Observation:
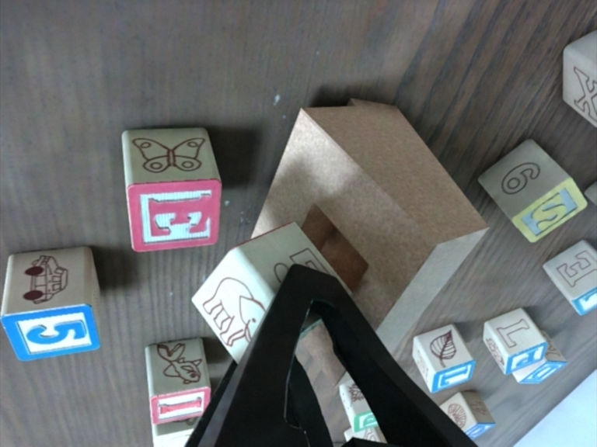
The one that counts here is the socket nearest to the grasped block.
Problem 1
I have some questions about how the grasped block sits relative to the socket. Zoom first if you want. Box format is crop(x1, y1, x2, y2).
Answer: crop(120, 100, 420, 400)
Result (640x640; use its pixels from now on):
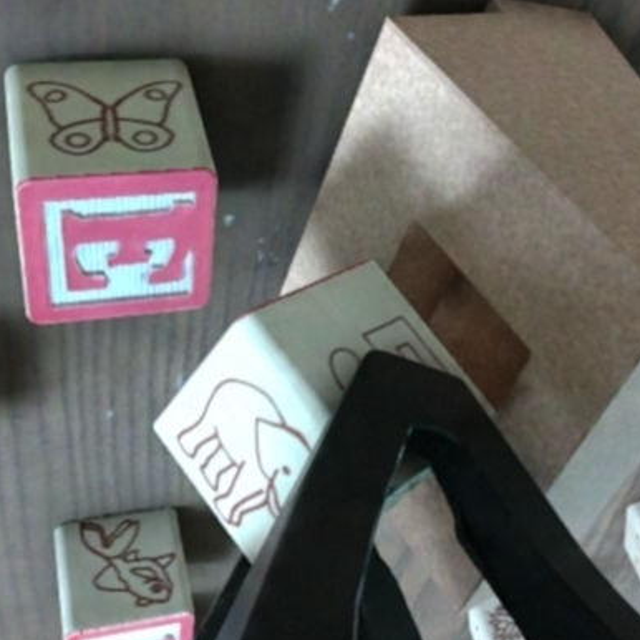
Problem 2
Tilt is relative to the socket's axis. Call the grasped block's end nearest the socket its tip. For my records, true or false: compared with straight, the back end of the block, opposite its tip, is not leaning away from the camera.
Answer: True
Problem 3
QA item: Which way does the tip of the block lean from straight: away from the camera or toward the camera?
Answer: The tip leans 11.7° away from the camera.
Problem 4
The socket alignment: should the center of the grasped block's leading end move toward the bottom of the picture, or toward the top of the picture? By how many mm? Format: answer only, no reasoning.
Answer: Up, 3.0 mm
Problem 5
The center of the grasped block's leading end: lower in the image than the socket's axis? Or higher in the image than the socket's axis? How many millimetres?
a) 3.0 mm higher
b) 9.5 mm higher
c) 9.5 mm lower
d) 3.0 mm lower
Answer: d
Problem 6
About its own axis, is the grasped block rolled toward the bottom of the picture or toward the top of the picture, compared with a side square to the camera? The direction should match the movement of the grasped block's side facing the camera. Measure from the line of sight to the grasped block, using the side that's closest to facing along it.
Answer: Up
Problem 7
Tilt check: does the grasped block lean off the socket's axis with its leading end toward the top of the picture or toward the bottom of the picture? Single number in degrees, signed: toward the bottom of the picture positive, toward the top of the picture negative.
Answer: -8.7
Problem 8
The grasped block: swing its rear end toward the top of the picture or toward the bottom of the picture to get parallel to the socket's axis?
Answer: Up
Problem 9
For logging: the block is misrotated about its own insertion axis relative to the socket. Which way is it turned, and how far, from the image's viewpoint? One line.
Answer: clockwise 11.9 degrees
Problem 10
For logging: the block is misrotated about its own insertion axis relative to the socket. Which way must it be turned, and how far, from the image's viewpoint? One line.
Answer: counterclockwise 11.9 degrees
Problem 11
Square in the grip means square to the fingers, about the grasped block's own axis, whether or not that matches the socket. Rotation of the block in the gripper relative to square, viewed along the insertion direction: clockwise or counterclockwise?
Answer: Clockwise
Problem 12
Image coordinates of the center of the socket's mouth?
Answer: (434, 349)
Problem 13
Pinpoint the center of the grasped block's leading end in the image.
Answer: (384, 384)
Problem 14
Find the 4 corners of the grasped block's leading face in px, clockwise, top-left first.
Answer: (375, 254), (503, 411), (393, 506), (282, 361)
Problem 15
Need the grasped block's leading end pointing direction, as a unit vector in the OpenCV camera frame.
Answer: [0.58, -0.26, 0.77]
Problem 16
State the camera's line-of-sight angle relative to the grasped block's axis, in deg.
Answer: 42.3°
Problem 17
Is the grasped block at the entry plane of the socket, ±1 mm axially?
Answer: No
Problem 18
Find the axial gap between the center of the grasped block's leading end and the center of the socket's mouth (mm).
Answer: 11.3 mm
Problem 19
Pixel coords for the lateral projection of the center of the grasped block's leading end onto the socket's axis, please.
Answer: (380, 365)
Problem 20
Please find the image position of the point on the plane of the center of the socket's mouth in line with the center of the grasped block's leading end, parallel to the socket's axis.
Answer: (438, 367)
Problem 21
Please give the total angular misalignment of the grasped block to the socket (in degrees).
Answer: 14.6°
